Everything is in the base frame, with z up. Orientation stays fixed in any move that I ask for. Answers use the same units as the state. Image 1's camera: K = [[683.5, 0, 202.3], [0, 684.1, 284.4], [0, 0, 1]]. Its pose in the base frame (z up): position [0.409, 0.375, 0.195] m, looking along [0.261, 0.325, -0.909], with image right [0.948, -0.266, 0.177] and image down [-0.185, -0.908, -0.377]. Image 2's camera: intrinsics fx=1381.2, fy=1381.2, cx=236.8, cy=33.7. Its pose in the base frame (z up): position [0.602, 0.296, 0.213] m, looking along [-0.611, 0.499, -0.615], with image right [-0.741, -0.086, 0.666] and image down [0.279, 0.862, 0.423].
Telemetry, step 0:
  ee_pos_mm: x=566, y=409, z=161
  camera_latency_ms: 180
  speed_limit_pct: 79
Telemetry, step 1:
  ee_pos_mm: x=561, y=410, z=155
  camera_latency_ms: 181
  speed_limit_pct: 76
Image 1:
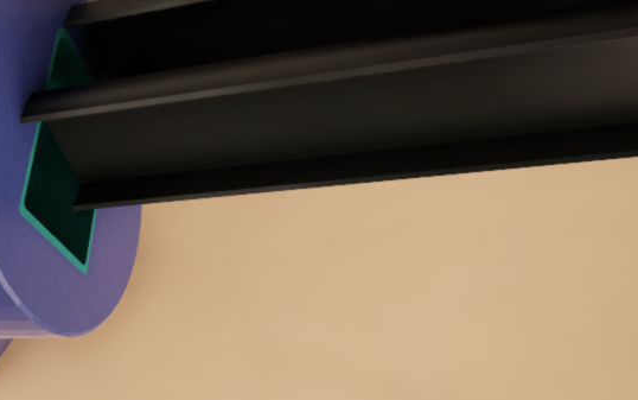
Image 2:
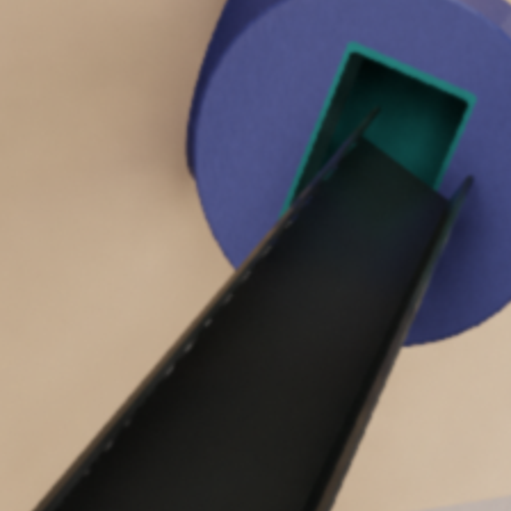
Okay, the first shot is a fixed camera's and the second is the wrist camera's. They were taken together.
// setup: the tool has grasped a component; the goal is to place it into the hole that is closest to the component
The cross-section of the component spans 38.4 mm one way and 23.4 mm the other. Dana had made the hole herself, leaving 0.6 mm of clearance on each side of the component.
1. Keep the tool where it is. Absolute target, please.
x=561, y=410, z=155

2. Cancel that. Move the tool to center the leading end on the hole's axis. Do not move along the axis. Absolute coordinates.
x=559, y=401, z=152
